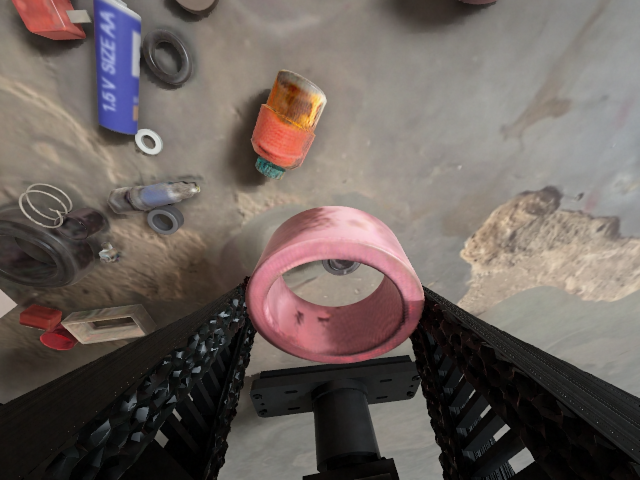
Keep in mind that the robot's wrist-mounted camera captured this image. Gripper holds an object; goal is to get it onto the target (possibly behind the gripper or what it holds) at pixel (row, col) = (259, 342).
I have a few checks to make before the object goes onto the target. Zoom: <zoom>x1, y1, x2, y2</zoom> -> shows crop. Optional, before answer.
<zoom>180, 110, 410, 340</zoom>
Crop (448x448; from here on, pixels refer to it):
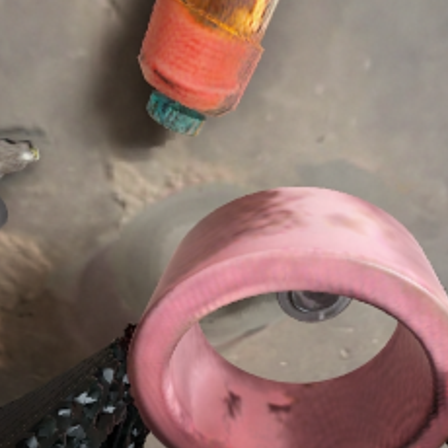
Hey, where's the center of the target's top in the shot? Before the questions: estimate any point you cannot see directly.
(316, 292)
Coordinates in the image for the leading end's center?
(296, 310)
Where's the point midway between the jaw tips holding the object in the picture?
(296, 349)
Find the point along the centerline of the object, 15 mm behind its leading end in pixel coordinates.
(296, 350)
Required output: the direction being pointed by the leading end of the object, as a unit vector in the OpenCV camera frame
[0.04, -0.51, 0.86]
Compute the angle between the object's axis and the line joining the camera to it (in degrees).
38°
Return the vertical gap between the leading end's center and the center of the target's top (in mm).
27.5 mm
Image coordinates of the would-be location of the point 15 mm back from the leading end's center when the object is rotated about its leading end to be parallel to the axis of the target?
(305, 349)
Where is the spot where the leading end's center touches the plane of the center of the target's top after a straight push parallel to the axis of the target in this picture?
(284, 257)
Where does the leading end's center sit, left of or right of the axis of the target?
Left
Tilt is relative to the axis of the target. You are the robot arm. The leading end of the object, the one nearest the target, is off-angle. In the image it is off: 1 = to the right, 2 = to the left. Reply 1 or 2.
1
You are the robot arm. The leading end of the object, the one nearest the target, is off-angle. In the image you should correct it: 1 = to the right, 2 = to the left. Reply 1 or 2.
2
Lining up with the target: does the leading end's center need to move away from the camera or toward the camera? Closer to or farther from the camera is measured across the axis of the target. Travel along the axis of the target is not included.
Away
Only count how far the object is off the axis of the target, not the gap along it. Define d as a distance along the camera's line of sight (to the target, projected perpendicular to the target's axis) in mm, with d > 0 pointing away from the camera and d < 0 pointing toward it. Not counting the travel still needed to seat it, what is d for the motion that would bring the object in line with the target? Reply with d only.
16.7
